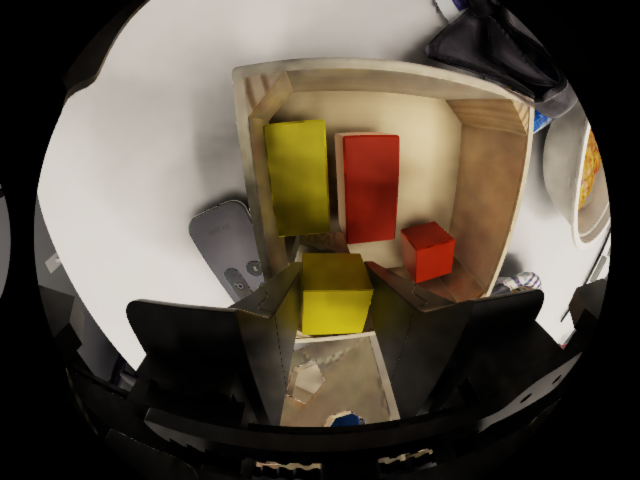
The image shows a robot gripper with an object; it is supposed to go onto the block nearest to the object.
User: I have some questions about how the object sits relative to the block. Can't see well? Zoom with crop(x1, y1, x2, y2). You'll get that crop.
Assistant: crop(260, 200, 390, 330)
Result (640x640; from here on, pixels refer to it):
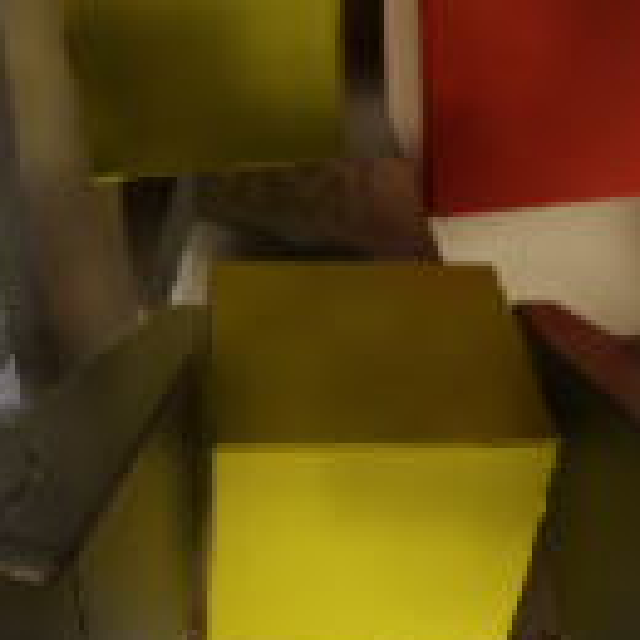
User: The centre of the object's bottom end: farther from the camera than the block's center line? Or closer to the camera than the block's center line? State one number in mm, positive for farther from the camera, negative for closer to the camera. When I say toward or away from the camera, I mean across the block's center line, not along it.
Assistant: -3.8
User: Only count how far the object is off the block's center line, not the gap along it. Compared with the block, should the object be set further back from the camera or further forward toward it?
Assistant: Further back
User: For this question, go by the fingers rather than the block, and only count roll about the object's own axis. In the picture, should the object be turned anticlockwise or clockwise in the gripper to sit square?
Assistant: anticlockwise
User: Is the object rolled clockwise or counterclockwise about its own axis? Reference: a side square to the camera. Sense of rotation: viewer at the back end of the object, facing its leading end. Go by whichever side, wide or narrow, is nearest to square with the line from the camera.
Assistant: Clockwise
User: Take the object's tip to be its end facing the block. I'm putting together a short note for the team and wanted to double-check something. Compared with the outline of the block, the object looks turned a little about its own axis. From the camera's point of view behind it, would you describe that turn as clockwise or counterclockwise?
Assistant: Counterclockwise
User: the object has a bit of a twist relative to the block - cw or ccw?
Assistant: ccw
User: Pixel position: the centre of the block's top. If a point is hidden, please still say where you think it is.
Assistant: [289, 348]
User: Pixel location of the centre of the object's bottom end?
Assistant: [341, 373]
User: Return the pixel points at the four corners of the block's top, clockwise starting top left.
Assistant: [194, 214], [451, 269], [370, 460], [137, 419]
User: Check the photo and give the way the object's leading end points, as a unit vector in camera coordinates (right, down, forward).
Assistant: [-0.08, -0.50, 0.86]
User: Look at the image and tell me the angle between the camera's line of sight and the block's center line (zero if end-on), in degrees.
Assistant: 36
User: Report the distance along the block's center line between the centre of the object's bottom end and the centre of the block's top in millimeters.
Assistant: 11.0 mm
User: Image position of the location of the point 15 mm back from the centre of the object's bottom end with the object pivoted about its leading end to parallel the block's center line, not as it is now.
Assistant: [357, 468]
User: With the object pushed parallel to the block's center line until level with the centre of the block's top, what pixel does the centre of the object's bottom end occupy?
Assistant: [331, 315]
